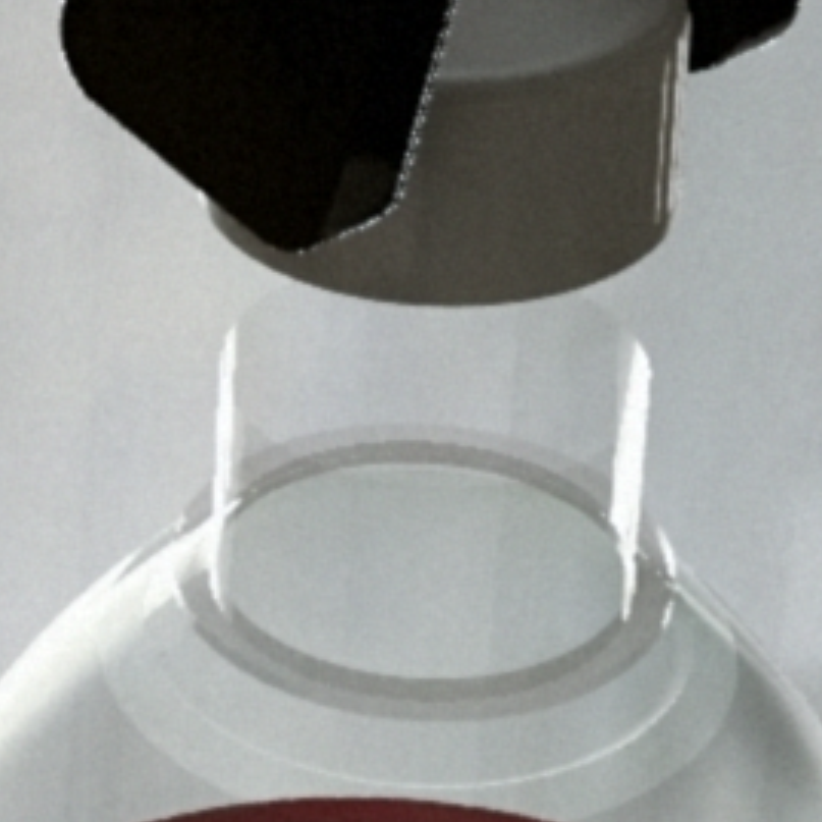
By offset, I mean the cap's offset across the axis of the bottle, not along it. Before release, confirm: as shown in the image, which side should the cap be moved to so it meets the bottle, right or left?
Right
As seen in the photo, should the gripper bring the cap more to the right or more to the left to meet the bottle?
It should bring it more to the right.
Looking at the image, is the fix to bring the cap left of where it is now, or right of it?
The fix is to bring it right.
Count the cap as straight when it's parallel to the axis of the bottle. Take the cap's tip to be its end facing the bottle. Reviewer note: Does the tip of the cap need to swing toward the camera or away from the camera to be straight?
The tip needs to swing 2° away from the camera.
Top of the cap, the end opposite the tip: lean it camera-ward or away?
Camera-ward
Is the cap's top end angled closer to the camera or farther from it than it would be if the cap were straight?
It's angled farther from the camera.
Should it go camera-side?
Yes.
